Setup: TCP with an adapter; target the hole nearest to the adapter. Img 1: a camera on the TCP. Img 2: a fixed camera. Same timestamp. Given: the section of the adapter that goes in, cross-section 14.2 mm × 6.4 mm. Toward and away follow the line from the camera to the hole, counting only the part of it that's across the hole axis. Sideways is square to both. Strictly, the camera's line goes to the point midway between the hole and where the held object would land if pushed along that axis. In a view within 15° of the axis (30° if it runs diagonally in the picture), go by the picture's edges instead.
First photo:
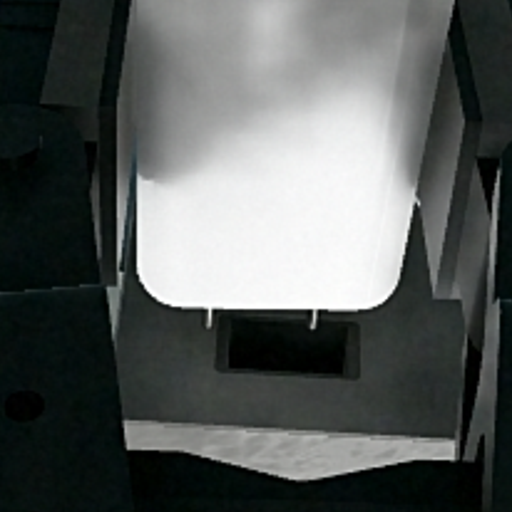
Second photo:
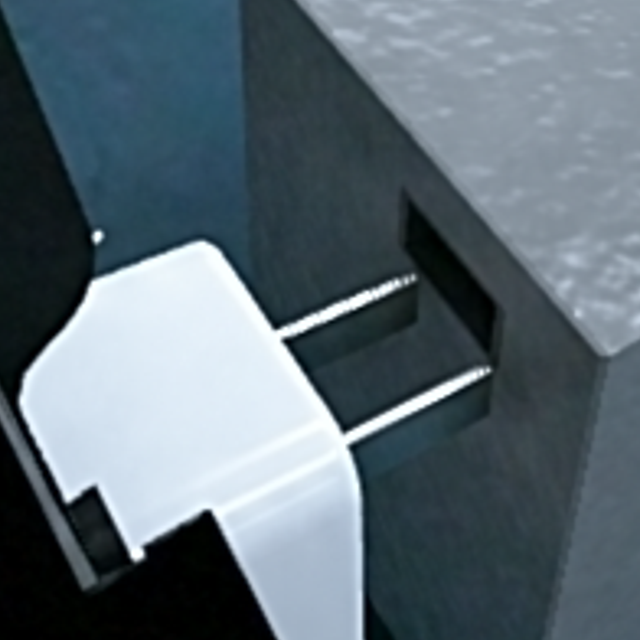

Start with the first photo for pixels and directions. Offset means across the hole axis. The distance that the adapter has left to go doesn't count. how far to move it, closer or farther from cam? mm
closer, 4.0 mm

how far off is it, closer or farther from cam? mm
farther, 4.0 mm

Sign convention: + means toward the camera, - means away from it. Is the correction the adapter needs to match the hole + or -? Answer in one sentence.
The correction is +.

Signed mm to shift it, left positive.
-3.8 mm

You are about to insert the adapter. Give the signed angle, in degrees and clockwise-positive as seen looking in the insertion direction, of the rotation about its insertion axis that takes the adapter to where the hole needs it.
+4°

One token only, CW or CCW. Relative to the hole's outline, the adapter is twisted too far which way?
CCW
